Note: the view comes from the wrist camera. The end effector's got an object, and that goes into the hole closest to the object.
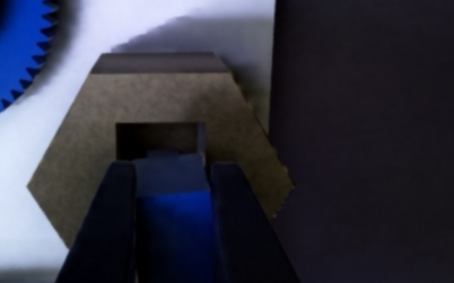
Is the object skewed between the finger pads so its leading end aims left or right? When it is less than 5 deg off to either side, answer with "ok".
ok
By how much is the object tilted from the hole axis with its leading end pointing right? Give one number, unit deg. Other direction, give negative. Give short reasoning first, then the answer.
Leading end at (172, 188)
20 mm back along its center line: (174, 239)
If it were straight, that would be at (178, 235)
The difference has a component of 4.0 px left
At about 6.35 px/mm, that's 4.0 / 6.35 = 0.6 mm
Its tail end leans asin(0.6 / 20) = 2° that way, so its leading end points right
=> 2
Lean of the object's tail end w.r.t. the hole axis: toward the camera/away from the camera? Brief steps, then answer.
If it were straight, the object would be seen about 22° from end-on
It's seen about 23° from end-on
Its tail end leans 23 - 22 = 1° away from the camera, so its leading end points toward the camera
=> Away
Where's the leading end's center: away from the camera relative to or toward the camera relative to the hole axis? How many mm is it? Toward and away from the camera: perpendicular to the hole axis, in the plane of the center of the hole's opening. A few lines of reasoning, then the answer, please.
Leading end at (172, 188), hole at (160, 186)
Gap along the axis ≈ 0.7 mm
Pushed straight in, it lands at (171, 187)
Its miss has a component of 1.3 px away from the camera
Scale that way ≈ 4.84 px/mm
Offset = 1.3 / 4.84 = 0.3 mm
=> Away, 0.3 mm
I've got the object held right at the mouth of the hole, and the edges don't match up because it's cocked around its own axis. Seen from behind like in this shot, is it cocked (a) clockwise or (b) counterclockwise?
b
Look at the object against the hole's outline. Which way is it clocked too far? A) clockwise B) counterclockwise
B
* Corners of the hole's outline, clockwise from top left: (115, 122), (205, 121), (203, 248), (118, 248)
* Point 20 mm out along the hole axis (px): (164, 233)
